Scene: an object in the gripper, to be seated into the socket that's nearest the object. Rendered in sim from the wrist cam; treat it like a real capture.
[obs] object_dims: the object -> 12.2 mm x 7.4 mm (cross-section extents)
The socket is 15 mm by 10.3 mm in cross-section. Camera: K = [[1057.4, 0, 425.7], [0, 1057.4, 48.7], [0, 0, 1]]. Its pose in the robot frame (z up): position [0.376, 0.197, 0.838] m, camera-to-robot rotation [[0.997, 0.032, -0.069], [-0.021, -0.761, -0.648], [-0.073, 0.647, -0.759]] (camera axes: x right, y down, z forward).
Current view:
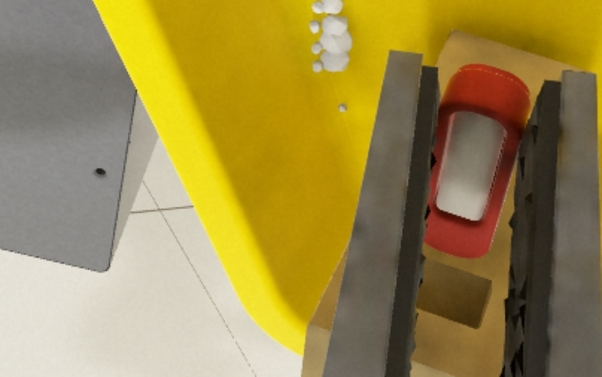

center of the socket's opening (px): (444, 290)
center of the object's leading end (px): (454, 236)
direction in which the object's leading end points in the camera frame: [-0.10, 0.64, 0.76]
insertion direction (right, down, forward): [-0.14, 0.75, 0.65]
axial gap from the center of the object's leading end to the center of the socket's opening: 11.8 mm
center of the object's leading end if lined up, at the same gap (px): (455, 245)
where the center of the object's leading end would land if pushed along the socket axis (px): (443, 280)

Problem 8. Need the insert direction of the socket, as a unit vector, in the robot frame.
[-0.16, -0.99, 0.00]

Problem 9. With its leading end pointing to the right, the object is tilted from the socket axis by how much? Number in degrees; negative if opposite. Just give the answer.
0

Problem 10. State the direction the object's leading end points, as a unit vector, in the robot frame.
[-0.13, -0.98, -0.15]

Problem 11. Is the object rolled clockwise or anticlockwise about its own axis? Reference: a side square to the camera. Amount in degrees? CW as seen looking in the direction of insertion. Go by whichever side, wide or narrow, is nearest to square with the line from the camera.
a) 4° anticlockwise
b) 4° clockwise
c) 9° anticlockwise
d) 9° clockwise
b

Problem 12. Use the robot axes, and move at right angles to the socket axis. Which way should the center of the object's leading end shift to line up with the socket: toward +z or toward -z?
+z

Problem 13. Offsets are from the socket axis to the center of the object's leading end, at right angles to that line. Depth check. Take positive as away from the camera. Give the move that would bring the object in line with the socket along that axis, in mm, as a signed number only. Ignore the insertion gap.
-1.8

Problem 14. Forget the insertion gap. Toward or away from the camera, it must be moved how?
Toward the camera

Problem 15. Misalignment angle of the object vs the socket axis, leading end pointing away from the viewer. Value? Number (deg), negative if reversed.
9

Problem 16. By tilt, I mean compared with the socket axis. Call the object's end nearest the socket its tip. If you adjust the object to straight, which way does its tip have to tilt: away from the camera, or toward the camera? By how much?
Toward the camera, 9 degrees

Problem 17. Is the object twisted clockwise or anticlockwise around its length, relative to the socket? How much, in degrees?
anticlockwise, 2°

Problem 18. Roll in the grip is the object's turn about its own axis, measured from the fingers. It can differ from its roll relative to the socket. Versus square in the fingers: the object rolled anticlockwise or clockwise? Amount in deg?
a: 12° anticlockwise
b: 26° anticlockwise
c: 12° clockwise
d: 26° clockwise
c
